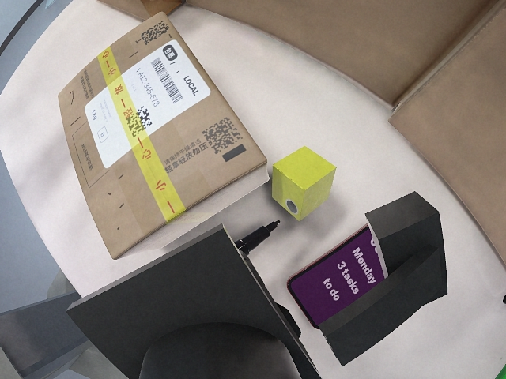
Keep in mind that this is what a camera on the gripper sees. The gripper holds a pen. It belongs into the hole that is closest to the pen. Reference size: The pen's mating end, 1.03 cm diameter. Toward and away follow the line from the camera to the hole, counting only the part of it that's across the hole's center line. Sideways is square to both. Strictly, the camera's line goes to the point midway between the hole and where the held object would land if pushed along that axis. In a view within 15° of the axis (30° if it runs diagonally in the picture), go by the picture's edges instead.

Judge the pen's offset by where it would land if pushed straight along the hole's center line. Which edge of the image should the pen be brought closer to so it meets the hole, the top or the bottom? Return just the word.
top
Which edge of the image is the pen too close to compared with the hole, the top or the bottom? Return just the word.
bottom
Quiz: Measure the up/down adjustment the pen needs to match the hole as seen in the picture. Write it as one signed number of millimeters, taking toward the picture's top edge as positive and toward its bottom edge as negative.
+3.5 mm
